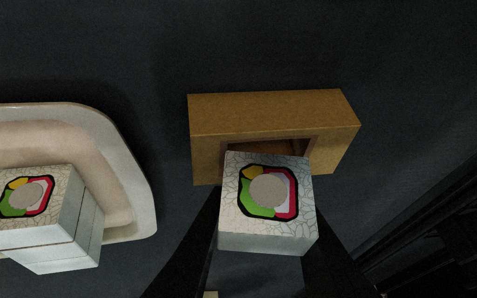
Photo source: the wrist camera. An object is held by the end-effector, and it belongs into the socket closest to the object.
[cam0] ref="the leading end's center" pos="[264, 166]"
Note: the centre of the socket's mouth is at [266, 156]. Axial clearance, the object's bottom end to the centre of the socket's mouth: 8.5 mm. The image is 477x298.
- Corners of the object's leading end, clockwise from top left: [225, 150], [309, 157], [297, 181], [224, 175]
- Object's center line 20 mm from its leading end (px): [264, 205]
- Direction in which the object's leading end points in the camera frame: [0.05, -0.79, 0.61]
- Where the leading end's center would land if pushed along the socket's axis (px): [260, 153]

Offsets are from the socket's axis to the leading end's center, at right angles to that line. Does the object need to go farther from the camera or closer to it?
Farther from the camera, by 4.3 mm.

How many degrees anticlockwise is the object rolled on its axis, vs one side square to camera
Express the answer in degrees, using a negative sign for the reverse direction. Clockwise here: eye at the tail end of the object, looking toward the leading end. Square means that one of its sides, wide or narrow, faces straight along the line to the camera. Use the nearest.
-9

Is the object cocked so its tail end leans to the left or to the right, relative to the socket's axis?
Left
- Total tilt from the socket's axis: 12°
